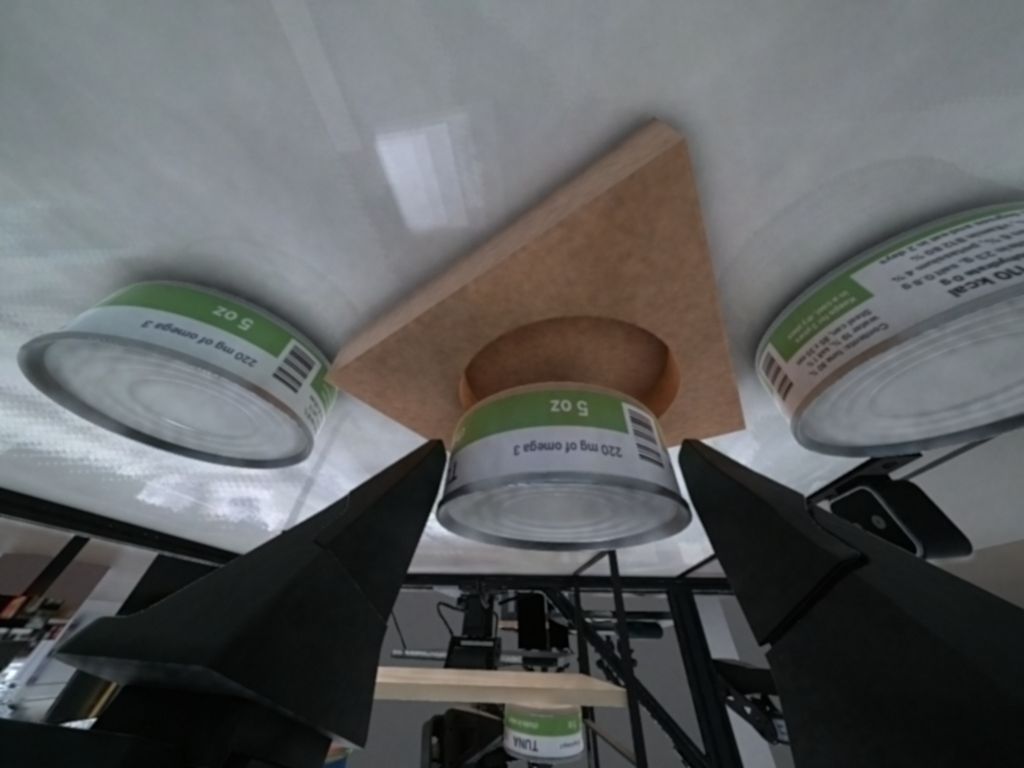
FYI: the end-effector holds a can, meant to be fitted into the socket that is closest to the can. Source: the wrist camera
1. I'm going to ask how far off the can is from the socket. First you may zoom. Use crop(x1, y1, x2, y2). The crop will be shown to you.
crop(380, 200, 760, 580)
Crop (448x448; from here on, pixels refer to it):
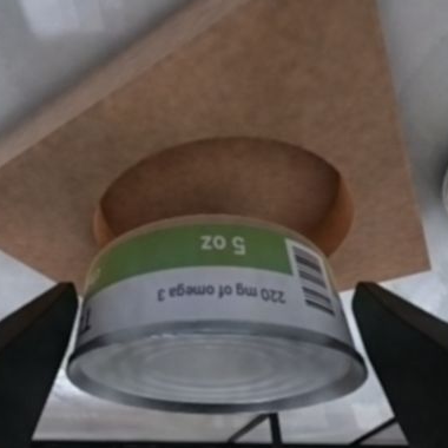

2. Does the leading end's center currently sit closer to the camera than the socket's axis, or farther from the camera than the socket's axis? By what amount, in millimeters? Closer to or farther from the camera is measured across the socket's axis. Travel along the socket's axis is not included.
farther, 15.0 mm

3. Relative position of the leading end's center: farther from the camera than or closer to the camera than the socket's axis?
farther

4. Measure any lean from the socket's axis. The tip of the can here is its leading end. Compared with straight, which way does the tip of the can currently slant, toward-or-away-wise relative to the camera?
Toward the camera

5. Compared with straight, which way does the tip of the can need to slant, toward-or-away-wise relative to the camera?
Away from the camera

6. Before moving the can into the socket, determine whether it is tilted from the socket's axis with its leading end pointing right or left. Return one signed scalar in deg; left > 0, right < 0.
-1

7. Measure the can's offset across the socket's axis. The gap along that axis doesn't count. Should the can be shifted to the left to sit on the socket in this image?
No

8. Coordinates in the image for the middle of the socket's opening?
(218, 237)

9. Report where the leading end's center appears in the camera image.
(204, 282)

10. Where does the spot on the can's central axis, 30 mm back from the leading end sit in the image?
(208, 369)

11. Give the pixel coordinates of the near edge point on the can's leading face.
(195, 211)

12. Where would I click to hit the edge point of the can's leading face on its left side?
(97, 287)

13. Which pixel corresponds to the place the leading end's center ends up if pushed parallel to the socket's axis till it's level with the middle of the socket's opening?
(202, 263)
